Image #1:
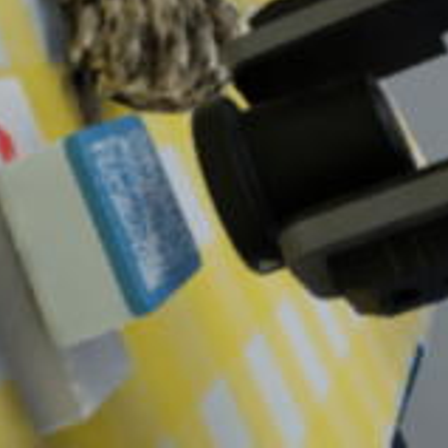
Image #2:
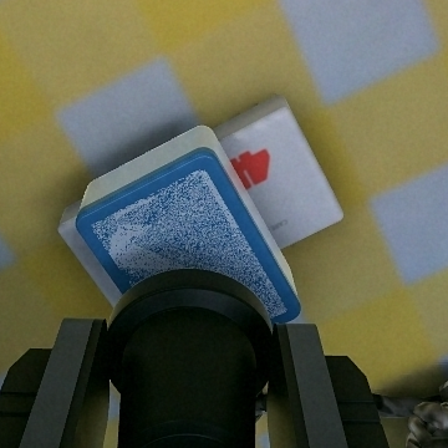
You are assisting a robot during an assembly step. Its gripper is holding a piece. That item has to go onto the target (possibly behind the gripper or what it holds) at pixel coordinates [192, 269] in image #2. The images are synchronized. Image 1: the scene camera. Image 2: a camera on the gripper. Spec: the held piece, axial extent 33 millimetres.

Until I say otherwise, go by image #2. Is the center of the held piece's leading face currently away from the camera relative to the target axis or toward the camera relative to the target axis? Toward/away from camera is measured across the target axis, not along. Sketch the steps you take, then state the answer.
Image #2: leading end at (189, 335), target at (192, 269)
Image #1: leading end at (225, 189), target at (146, 202)
Let g be the gap along the axis, d the offset away from image #2's camera, and s the offset to the right in image #2
s ≈ -0.6 mm
In image #2 it looks 12.3 mm out along the axis: 0.51 g + 0.86 d = 12.3
In image #1 it looks 14.3 mm out along the axis: 0.96 g + 0.25 d + 0.13 s = 14.3
Solving: g = 13.3 mm, d = 6.4 mm
Answer: Away
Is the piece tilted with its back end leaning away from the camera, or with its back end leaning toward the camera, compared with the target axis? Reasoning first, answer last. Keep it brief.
Leading end at (189, 335)
20 mm back along its center line: (187, 412)
If it were straight, that would be at (190, 409)
The difference has a component of 3.5 px away from the camera
At about 4.84 px/mm, that's 3.5 / 4.84 = 0.7 mm
Its back end leans asin(0.7 / 20) = 2° that way, so its leading end points toward the camera
Answer: Away
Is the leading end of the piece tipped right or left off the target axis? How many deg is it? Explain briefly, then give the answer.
Leading end at (189, 335)
20 mm back along its center line: (187, 412)
If it were straight, that would be at (190, 409)
The difference has a component of 2.9 px left
At about 6.2 px/mm, that's 2.9 / 6.2 = 0.5 mm
Its back end leans asin(0.5 / 20) = 1° that way, so its leading end points right
Answer: Right, 1°
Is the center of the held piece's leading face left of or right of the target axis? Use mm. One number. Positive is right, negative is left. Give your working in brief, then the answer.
Leading end at (189, 335), target at (192, 269)
Gap along the axis ≈ 13.3 mm
Pushed straight on, it lands at (189, 296)
Its miss has a component of 2.9 px left
Scale that way ≈ 4.91 px/mm
Offset = 2.9 / 4.91 = 0.6 mm
Answer: -0.6
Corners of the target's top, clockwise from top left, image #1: (76, 129), (140, 110), (206, 265), (153, 316)
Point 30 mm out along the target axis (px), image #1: (296, 138)
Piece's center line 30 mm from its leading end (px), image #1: (380, 131)
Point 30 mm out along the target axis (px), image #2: (193, 364)
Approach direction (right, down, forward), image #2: [-0.03, -0.41, 0.91]
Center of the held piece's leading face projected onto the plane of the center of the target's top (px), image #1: (161, 216)
